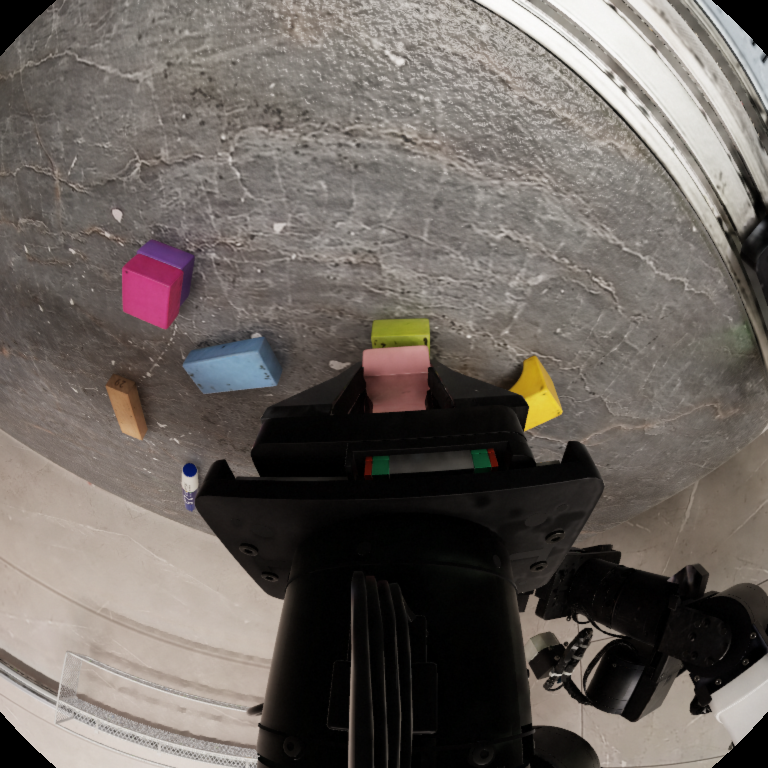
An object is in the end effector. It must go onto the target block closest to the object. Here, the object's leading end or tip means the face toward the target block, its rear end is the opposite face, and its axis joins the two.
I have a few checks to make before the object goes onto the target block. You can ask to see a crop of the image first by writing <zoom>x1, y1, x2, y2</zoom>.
<zoom>300, 240, 490, 430</zoom>
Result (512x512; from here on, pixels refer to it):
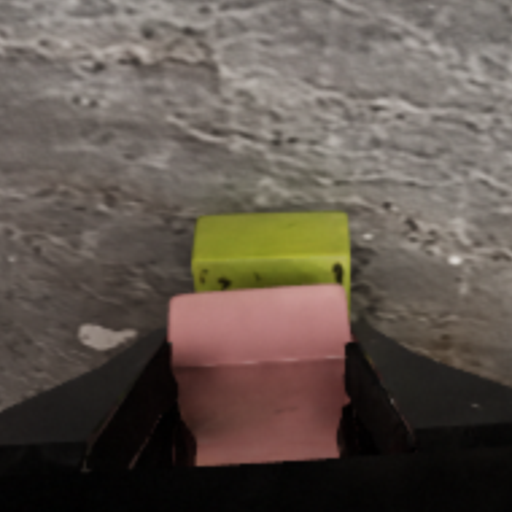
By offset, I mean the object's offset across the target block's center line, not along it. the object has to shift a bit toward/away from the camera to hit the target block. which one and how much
away, 9 mm
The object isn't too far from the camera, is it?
No, it isn't.
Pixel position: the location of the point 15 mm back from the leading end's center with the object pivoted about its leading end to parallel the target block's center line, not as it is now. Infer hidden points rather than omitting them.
[263, 440]
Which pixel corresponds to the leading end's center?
[266, 380]
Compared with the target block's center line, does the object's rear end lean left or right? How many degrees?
right, 4°
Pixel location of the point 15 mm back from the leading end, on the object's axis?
[269, 449]
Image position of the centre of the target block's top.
[278, 372]
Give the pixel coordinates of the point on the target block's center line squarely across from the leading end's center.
[277, 411]
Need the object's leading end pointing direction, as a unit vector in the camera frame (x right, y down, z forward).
[-0.02, -0.86, 0.52]
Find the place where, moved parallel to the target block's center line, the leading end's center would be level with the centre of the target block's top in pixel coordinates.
[267, 342]
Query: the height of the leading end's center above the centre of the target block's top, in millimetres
11 mm
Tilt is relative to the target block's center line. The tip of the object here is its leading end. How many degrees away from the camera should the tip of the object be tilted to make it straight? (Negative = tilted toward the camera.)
12°
